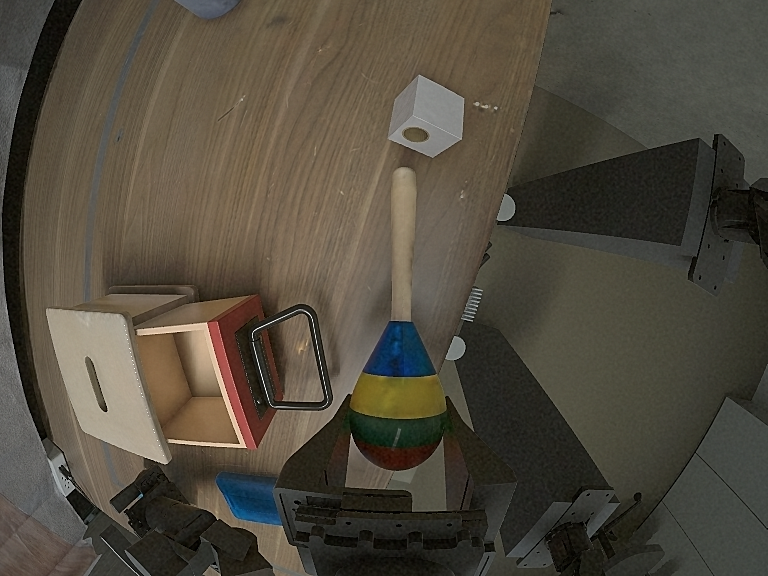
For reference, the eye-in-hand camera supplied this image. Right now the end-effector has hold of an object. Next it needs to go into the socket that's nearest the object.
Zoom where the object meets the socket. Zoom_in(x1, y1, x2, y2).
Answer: zoom_in(330, 80, 520, 270)
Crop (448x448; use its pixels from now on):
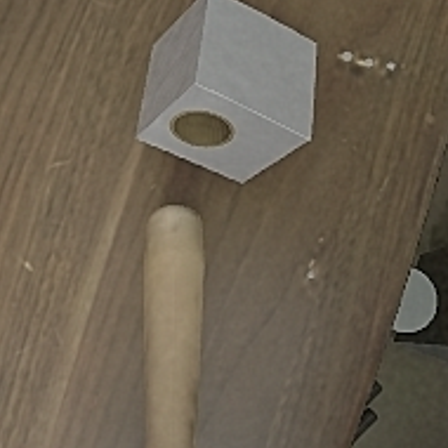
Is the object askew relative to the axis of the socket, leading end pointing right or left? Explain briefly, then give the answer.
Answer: Leading end at [175, 213]
50 mm back along its center line: [172, 380]
If it were straight, that would be at [149, 378]
The difference has a component of 22.8 px right
At about 3.79 px/mm, that's 22.8 / 3.79 = 6.0 mm
Its back end leans asin(6.0 / 50) = 7° that way, so its leading end points left
So: left
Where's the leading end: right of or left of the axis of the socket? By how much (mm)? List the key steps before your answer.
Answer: Leading end at [175, 213], socket at [201, 129]
Gap along the axis ≈ 32.4 mm
Pushed straight in, it lands at [188, 122]
Its miss has a component of 13.8 px left
Scale that way ≈ 3.32 px/mm
Offset = 13.8 / 3.32 = 4.2 mm
So: left, 4.2 mm
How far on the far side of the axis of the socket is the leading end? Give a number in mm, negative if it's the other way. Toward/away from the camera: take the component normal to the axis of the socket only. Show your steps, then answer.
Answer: Leading end at [175, 213], socket at [201, 129]
Gap along the axis ≈ 32.4 mm
Pushed straight in, it lands at [188, 122]
Its miss has a component of 4.9 px toward the camera
Scale that way ≈ 1.83 px/mm
Offset = 4.9 / 1.83 = 2.7 mm
So: -2.7
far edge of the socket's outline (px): [199, 144]
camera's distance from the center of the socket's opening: 24.5 cm
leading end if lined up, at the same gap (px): [188, 219]
